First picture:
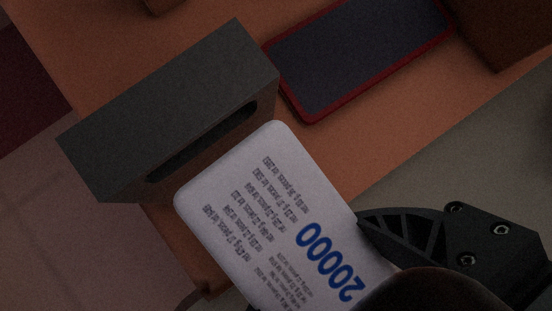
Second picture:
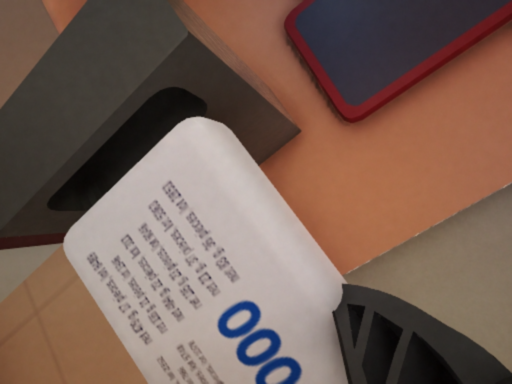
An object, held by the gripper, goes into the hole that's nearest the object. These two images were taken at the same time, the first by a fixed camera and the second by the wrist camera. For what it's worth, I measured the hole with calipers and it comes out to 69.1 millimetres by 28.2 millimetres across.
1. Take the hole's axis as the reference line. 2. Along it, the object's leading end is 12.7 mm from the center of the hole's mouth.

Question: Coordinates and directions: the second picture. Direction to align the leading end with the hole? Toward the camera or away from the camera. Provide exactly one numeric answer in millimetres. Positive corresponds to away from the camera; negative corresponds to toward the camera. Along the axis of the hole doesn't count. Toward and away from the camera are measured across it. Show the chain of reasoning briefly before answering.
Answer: The second picture: leading end at x=137, y=176, hole at x=128, y=157
The first picture: leading end at x=223, y=155, hole at x=204, y=142
Let g be the gap along the axis, d the offset away from the second picture's camera, and s the offset to the right in the second picture
s ≈ -0.3 mm
In the second picture it looks 6.8 mm out along the axis: 0.86 g + 0.51 d = 6.8
In the first picture it looks 4.1 mm across the axis (right is positive): -0.55 d + 0.84 s = 4.1
Solving: g = 12.6 mm, d = -7.9 mm
Answer: 7.9
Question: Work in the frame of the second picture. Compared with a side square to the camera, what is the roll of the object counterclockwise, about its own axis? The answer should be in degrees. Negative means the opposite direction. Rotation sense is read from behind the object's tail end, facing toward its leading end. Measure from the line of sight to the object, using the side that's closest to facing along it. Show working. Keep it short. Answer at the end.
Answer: Across its leading end, its midline runs from x=83, y=228 to x=201, y=115
Square to the camera, that would run from x=50, y=229 to x=212, y=130
So it's rolled about 32° counterclockwise
Answer: 32
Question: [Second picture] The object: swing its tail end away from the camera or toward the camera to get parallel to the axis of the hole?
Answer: Toward
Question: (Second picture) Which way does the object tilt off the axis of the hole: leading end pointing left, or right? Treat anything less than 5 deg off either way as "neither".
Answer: Left
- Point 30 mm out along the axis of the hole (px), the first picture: x=238, y=188
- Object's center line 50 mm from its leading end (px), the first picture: x=284, y=232
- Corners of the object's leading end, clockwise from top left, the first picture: x=170, y=195, x=273, y=116, x=268, y=121, x=176, y=191
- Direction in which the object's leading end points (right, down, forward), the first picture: [-0.61, -0.79, -0.07]
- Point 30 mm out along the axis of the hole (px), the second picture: x=165, y=225
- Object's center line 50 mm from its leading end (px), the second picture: x=224, y=300
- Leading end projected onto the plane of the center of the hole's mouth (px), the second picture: x=121, y=147
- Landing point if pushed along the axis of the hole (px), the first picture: x=208, y=135
